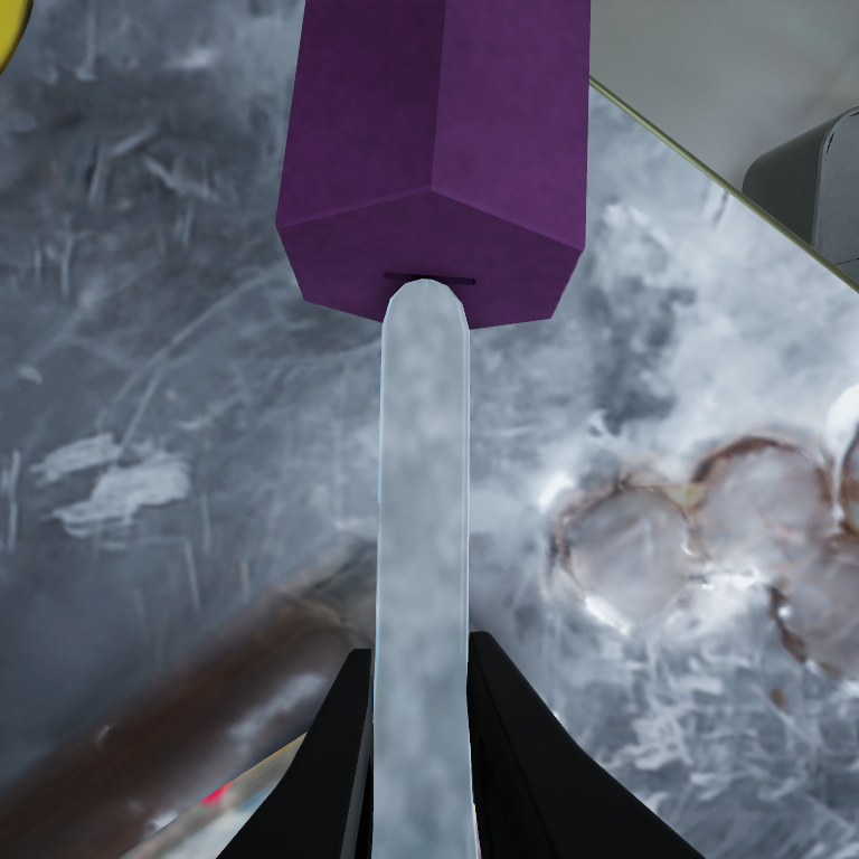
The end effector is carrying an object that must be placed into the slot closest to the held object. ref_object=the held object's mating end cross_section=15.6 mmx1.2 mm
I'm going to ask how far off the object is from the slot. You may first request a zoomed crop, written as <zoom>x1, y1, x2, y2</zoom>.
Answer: <zoom>200, 170, 600, 570</zoom>
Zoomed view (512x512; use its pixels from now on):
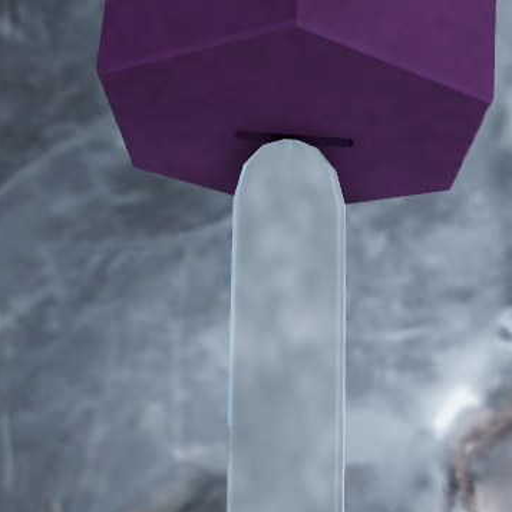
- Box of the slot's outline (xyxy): [231, 130, 354, 147]
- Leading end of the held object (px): (290, 141)
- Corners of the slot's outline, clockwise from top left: (231, 130), (354, 138), (353, 147), (232, 138)
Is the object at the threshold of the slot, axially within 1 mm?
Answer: Yes
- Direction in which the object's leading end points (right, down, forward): [0.01, -0.98, 0.18]
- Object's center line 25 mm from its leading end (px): (288, 315)
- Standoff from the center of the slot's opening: 0.6 mm
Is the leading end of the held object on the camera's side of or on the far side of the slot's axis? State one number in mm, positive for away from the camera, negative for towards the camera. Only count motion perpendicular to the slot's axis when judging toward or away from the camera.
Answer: -0.4
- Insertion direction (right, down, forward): [0.07, -0.97, 0.23]
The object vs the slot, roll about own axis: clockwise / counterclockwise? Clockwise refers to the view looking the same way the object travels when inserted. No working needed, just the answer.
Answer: Clockwise
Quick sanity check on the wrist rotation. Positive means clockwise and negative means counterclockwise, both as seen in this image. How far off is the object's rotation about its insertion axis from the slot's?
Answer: 8°
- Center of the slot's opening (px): (293, 138)
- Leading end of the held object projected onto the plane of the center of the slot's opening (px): (290, 137)
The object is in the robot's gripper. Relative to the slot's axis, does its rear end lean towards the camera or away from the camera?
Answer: Away
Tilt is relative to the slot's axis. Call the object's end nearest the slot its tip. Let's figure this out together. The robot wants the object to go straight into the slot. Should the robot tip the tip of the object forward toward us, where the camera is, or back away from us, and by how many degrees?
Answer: Back away from us, 3 degrees.
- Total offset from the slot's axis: 0.5 mm
